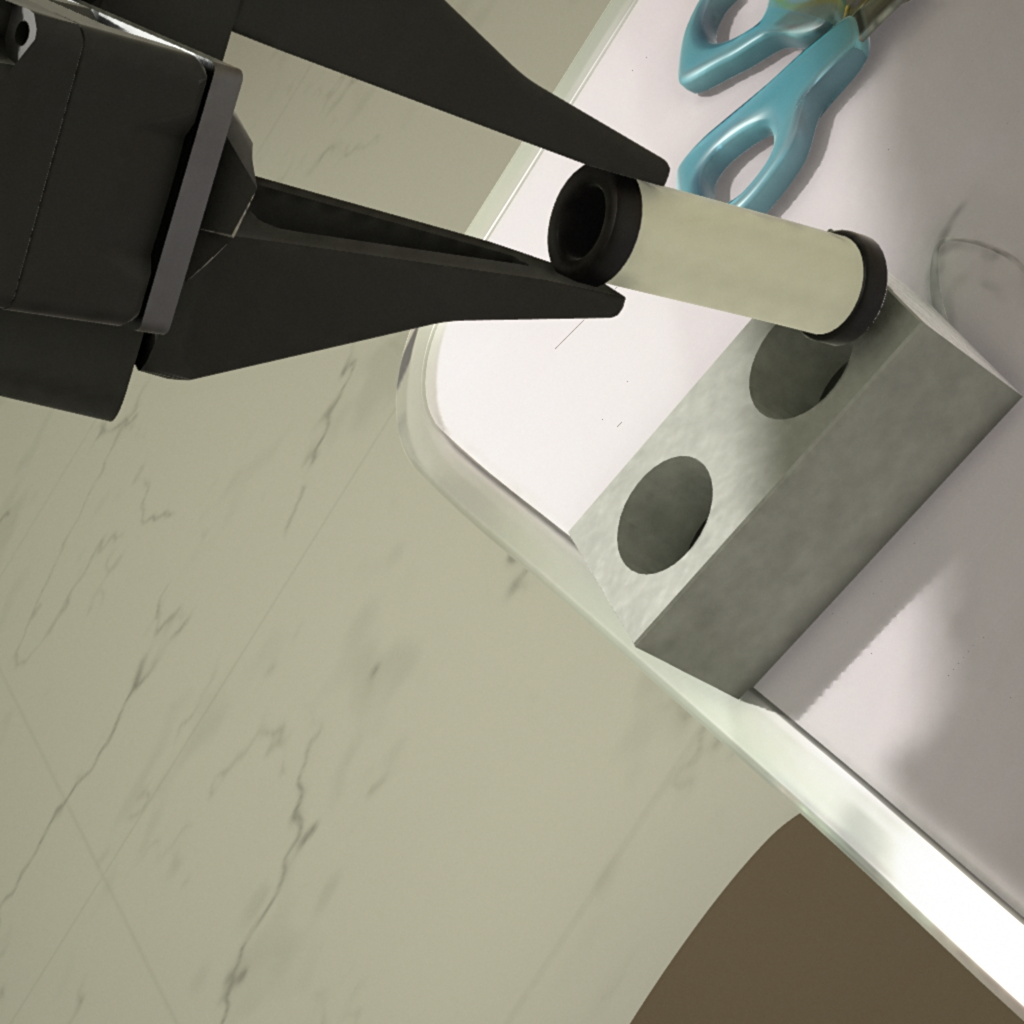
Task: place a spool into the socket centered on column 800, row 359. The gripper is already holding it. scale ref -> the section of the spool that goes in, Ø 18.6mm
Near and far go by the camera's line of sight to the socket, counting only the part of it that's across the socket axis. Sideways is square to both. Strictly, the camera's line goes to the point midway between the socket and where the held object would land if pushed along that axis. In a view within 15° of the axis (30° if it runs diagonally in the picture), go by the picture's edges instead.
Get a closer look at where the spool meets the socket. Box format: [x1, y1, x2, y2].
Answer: [414, 0, 1024, 610]
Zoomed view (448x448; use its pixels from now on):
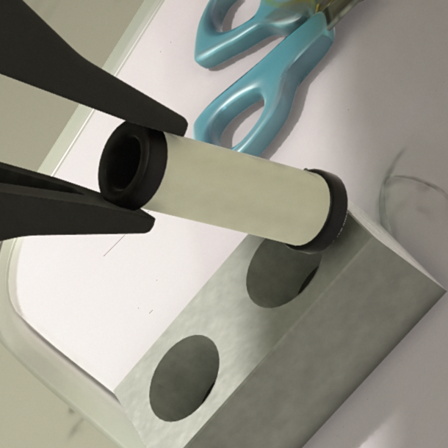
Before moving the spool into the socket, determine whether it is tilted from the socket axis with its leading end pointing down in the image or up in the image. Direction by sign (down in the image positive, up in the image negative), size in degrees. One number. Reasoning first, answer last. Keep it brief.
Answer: Leading end at (319, 213)
50 mm back along its center line: (140, 160)
If it were straight, that would be at (167, 101)
The difference has a component of 62.9 px down in the image
At about 4.98 px/mm, that's 62.9 / 4.98 = 12.6 mm
Its back end leans asin(12.6 / 50) = 15° that way, so its leading end points up in the image
=> -15
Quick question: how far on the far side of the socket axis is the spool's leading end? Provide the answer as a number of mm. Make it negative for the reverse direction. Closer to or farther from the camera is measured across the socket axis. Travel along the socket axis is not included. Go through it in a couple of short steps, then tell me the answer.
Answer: Leading end at (319, 213), socket at (283, 263)
Gap along the axis ≈ 5.4 mm
Pushed straight in, it lands at (334, 224)
Its miss has a component of 17.9 px toward the camera
Scale that way ≈ 2.84 px/mm
Offset = 17.9 / 2.84 = 6.3 mm
=> -6.3
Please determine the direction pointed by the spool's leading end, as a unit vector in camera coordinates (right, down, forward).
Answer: [0.83, 0.16, 0.54]
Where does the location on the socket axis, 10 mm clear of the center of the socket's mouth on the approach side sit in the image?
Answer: (255, 244)
